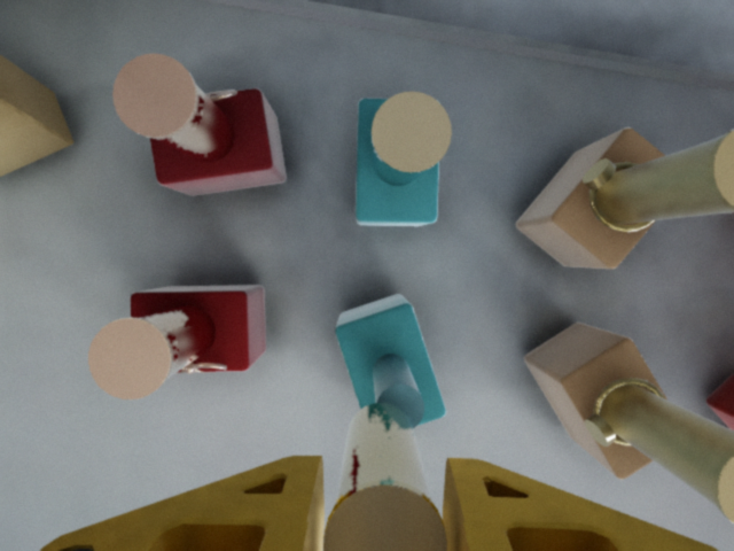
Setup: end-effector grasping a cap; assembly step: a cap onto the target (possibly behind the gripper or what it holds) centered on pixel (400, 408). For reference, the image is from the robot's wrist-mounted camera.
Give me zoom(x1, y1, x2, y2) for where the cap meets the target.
zoom(280, 370, 430, 520)
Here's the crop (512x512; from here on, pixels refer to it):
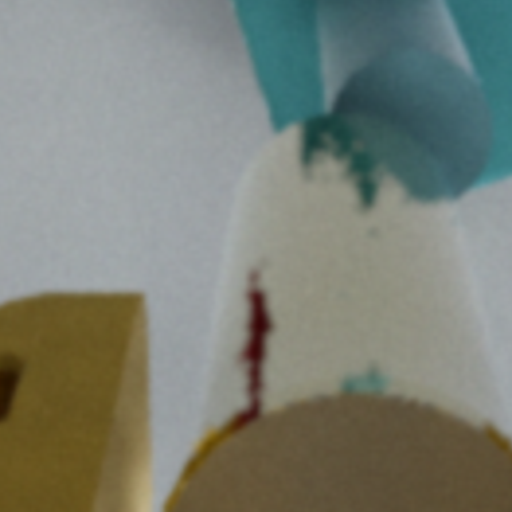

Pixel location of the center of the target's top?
(411, 132)

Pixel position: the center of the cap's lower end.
(344, 224)

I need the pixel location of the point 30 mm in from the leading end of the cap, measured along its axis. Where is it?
(352, 435)

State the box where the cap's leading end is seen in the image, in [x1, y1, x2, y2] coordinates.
[231, 112, 456, 334]

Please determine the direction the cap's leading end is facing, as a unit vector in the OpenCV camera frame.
[0.01, -0.04, 1.00]

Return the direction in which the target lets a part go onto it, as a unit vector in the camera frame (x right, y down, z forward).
[-0.01, -0.03, 1.00]

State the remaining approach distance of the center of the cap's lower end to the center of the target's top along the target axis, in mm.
Unclear from nearly end-on: about 0 to 4 mm. A side view would settle it.

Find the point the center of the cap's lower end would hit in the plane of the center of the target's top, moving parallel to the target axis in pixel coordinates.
(343, 214)

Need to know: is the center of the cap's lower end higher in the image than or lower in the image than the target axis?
Lower

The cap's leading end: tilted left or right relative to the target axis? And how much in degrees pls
Right, 1 degree

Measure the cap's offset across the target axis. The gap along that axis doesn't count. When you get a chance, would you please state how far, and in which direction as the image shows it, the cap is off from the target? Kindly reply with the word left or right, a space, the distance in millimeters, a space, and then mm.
left 3.8 mm

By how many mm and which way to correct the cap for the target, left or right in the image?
3.8 mm right

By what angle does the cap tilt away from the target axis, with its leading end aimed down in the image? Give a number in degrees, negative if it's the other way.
0

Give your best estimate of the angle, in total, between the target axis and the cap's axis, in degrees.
1 degree
